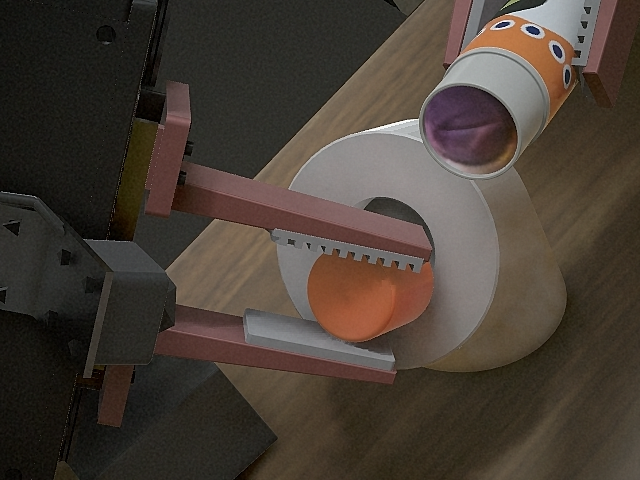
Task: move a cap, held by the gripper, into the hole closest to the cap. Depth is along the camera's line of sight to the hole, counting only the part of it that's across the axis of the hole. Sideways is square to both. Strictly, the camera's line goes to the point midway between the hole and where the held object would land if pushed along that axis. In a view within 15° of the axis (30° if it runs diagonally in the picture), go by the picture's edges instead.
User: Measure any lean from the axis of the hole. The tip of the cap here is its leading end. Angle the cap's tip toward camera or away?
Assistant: away
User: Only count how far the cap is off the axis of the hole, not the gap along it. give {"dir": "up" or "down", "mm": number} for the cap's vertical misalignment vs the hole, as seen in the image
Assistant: {"dir": "down", "mm": 7.4}
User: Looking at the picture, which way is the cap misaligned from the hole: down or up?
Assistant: Down
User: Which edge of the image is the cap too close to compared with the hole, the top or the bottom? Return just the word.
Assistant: bottom
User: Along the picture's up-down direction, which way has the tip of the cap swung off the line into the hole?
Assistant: Downward
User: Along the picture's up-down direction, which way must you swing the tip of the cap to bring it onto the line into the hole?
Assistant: Upward
